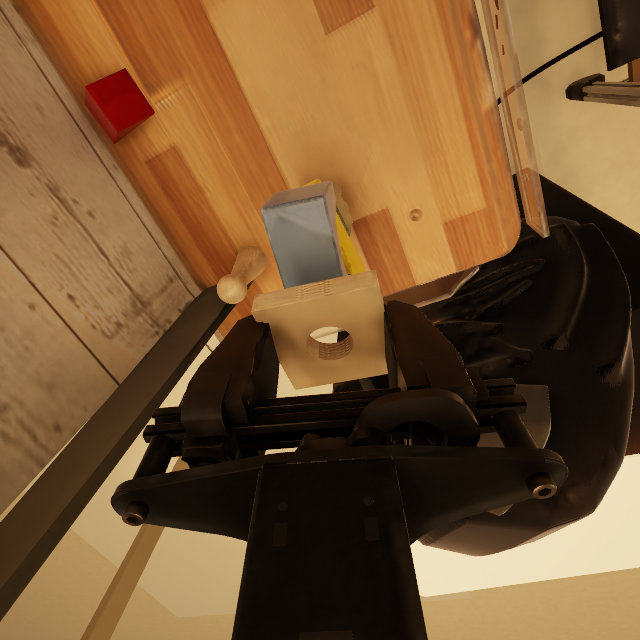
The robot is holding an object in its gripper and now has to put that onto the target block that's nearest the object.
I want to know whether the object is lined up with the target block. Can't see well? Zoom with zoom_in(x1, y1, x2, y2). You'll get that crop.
zoom_in(230, 150, 520, 440)
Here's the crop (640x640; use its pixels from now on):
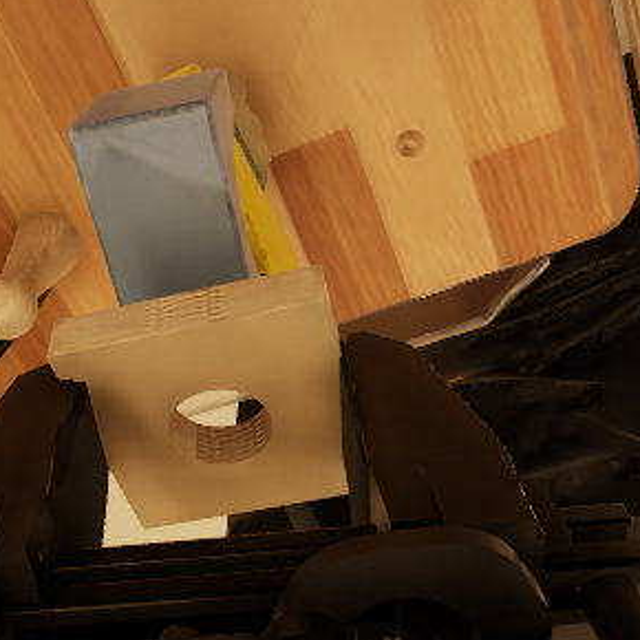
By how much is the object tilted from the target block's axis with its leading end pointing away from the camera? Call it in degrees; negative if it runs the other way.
-8
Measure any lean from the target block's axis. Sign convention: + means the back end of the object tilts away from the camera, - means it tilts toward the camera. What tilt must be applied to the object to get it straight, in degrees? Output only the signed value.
-8
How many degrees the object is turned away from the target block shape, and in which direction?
3° counterclockwise
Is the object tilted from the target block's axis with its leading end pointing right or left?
Left
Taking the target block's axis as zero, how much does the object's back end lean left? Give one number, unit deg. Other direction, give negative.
-9
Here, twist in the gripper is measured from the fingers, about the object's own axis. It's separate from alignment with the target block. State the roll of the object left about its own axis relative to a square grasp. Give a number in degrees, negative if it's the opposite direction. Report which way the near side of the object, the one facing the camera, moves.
10
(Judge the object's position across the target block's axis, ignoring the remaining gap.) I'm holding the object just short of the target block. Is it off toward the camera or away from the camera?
It's off away from the camera.
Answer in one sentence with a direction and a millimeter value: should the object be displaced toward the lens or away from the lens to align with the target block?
It should be displaced 2.2 mm toward the lens.
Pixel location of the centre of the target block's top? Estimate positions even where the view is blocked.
(172, 258)
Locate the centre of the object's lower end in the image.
(221, 389)
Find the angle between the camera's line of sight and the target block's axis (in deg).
26°
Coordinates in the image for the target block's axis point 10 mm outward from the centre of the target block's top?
(165, 279)
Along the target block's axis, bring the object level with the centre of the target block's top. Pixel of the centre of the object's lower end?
(241, 288)
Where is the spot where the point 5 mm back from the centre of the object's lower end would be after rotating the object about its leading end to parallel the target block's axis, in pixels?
(218, 405)
